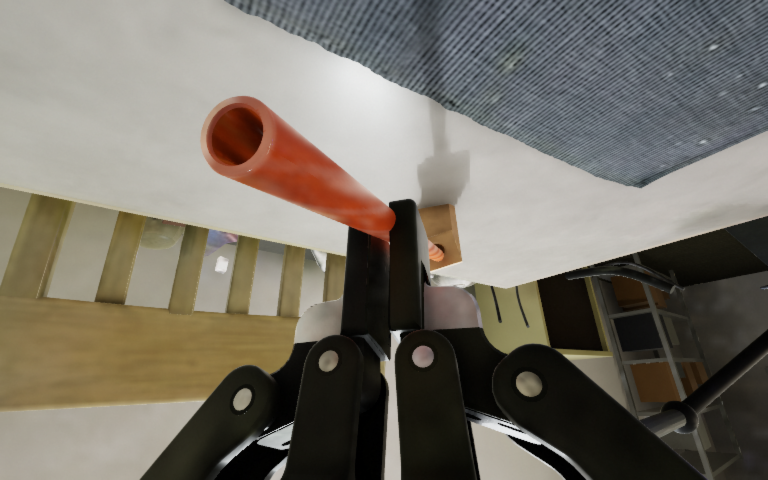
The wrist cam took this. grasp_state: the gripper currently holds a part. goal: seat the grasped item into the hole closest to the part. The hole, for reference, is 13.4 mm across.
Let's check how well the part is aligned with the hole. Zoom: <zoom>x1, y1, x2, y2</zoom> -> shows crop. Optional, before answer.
<zoom>400, 210, 500, 310</zoom>
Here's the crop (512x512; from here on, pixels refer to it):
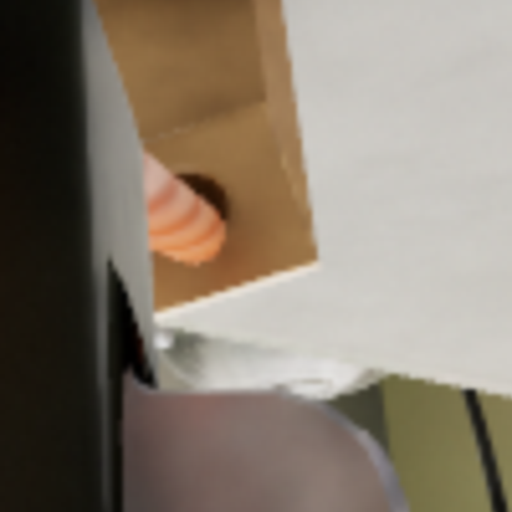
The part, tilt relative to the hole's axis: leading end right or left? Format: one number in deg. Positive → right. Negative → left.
+1
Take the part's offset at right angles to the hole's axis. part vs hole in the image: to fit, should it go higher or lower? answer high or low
high
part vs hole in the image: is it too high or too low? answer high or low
low
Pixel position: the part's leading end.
(193, 232)
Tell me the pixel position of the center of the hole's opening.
(179, 210)
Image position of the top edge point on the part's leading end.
(193, 201)
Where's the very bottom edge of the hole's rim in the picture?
(180, 258)
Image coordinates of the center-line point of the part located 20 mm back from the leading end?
(179, 223)
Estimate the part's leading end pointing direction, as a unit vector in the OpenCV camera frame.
[0.24, 0.10, 0.97]
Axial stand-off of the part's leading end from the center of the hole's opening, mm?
Hard to tell when looking along the axis: roughly 0 to 19 mm. A side view would settle it.
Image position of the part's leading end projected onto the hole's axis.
(179, 210)
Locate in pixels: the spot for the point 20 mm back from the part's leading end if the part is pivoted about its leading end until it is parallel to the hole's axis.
(183, 225)
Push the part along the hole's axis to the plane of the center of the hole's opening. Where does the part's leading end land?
(194, 232)
